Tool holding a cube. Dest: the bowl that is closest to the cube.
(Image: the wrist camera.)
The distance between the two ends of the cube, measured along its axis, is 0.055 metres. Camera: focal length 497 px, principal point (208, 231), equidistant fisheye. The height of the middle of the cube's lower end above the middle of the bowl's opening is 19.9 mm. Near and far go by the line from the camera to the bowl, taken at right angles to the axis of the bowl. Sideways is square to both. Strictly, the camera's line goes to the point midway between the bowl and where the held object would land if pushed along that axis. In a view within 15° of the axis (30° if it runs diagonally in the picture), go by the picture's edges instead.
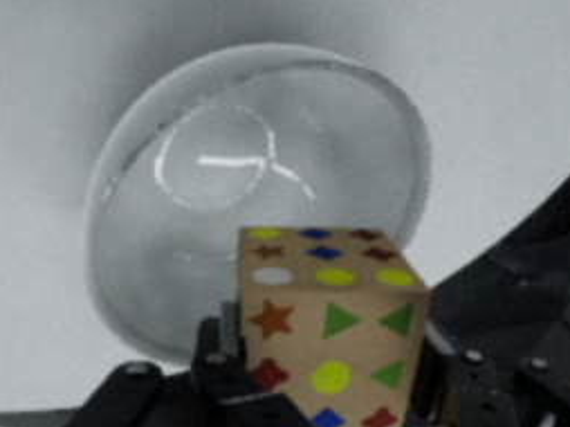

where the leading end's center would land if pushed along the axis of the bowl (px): (282, 259)
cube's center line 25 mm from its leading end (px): (315, 324)
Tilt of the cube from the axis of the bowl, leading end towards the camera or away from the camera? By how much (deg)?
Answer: 29° away
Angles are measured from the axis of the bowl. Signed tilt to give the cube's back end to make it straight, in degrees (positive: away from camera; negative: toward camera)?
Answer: +29°
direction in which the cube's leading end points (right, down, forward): [0.04, -0.32, 0.95]
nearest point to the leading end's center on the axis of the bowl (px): (301, 278)
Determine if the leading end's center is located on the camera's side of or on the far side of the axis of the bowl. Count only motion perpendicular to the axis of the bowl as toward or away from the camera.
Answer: far side
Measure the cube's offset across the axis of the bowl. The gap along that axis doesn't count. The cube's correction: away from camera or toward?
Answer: Toward the camera.
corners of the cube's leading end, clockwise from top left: (237, 225), (379, 227), (362, 350), (234, 351)
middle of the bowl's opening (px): (278, 245)
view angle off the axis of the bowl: 49°
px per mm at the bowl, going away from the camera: 1.7
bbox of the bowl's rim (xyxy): [93, 71, 423, 365]
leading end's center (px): (305, 292)
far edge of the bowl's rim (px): (332, 323)
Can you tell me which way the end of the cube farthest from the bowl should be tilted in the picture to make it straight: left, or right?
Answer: Right
